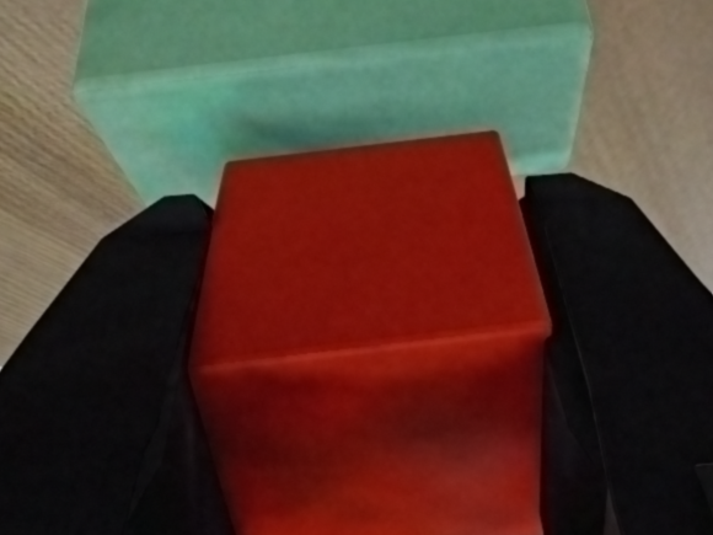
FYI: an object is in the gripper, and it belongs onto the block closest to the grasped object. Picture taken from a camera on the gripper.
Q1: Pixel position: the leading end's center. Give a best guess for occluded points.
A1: (376, 247)

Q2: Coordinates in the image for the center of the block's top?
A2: (347, 137)

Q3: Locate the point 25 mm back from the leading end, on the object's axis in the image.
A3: (384, 427)

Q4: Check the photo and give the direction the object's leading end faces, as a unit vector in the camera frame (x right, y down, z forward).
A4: [-0.07, -0.53, 0.85]

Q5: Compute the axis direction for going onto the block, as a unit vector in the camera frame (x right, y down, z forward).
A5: [-0.08, -0.82, 0.56]

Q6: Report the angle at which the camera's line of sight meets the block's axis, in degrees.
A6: 56 degrees

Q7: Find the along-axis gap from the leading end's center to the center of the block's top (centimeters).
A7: 1.48 cm

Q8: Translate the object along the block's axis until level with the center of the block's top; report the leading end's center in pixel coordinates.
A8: (369, 139)

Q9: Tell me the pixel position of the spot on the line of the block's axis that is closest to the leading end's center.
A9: (352, 246)

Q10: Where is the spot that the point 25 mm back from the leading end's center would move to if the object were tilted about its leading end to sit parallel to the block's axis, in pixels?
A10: (391, 478)

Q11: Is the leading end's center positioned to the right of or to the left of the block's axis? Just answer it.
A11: Right

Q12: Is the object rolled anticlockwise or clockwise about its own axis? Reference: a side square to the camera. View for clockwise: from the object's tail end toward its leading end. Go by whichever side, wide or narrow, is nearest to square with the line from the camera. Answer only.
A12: Anticlockwise

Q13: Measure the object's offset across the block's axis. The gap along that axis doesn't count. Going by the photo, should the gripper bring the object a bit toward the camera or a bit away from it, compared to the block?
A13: A bit toward the camera, 0.7 mm.

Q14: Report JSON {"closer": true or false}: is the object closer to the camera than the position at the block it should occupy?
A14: {"closer": false}

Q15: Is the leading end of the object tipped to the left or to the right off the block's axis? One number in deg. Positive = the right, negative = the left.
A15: 1

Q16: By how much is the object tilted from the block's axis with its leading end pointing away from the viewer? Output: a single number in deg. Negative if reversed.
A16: 24

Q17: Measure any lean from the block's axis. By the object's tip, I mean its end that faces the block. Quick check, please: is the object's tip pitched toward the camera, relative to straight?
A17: No

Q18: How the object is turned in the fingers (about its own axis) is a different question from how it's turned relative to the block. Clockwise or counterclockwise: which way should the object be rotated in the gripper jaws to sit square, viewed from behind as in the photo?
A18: Clockwise

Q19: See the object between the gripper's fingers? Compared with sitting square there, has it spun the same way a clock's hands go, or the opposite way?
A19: It has spun the opposite way to a clock's hands, by 2°.

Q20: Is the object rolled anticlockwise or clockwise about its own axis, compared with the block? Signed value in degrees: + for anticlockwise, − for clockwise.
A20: -1

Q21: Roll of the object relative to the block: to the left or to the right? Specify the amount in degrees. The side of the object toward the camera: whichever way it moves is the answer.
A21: Right, 1 degree
